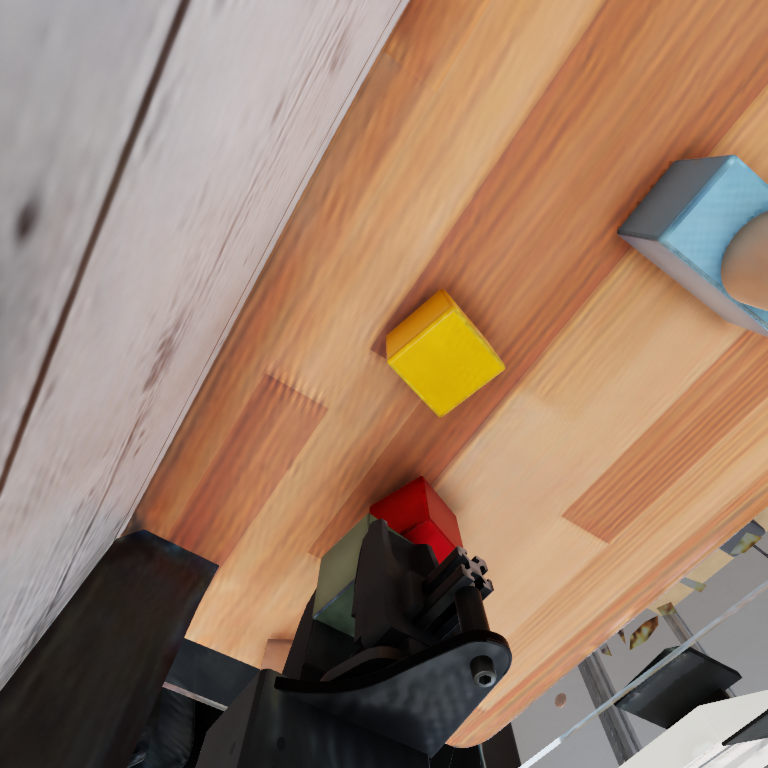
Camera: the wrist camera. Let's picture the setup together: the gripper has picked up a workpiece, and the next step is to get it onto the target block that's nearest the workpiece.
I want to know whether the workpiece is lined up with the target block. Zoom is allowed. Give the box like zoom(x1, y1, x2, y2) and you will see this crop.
zoom(180, 340, 550, 710)
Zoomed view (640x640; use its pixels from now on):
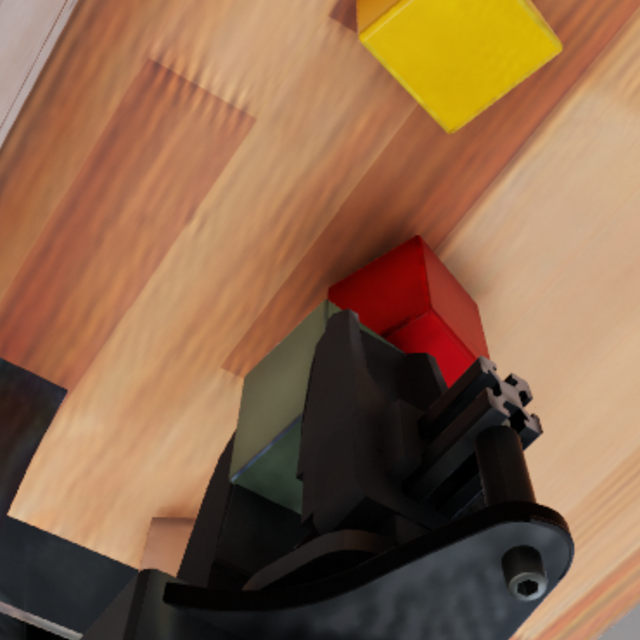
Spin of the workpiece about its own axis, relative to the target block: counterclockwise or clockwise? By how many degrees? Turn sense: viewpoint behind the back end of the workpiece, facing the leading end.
counterclockwise, 13°
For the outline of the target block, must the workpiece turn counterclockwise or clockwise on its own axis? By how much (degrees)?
clockwise, 13°
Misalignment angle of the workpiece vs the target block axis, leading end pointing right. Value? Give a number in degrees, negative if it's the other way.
-1
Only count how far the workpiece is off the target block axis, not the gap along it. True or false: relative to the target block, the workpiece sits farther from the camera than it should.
False
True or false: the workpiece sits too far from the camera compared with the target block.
False
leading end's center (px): (333,369)
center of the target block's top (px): (411,378)
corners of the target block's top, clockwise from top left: (322,368), (429,307), (498,387), (394,443)
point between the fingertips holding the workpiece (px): (323,393)
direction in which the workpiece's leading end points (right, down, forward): [-0.02, -0.38, 0.93]
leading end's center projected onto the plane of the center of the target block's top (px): (333,357)
